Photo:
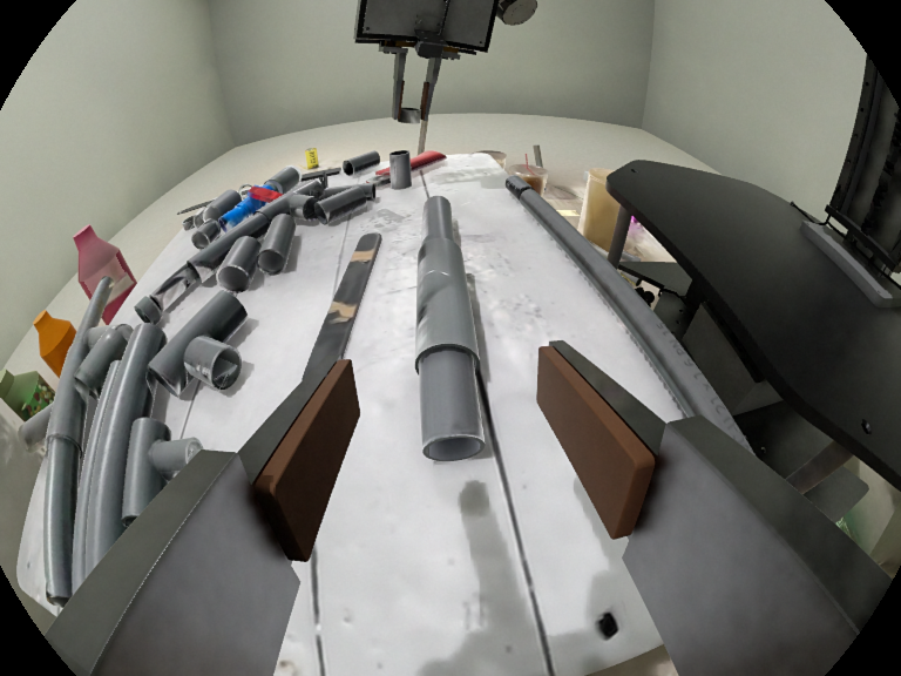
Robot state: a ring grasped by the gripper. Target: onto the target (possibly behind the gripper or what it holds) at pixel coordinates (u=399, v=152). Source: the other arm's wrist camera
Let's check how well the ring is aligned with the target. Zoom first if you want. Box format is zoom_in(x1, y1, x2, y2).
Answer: zoom_in(350, 80, 470, 200)
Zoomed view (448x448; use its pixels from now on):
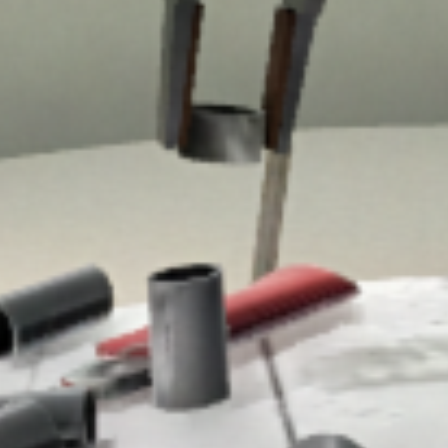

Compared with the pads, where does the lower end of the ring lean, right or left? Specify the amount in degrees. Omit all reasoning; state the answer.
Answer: Left, 1°

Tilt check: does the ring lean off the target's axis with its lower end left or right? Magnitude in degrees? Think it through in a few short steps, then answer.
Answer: Lower end at x=219, y=159
10 mm back along its center line: x=222, y=129
If it were straight, that would be at x=217, y=130
The difference has a component of 5.6 px right
At about 3.21 px/mm, that's 5.6 / 3.21 = 1.7 mm
Its tail end leans asin(1.7 / 10) = 10° that way, so its lower end points left
Answer: Left, 10°
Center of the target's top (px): x=185, y=272
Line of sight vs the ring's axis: 84°
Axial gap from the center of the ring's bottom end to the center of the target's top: 36.7 mm
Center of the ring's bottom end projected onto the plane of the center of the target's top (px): x=227, y=266
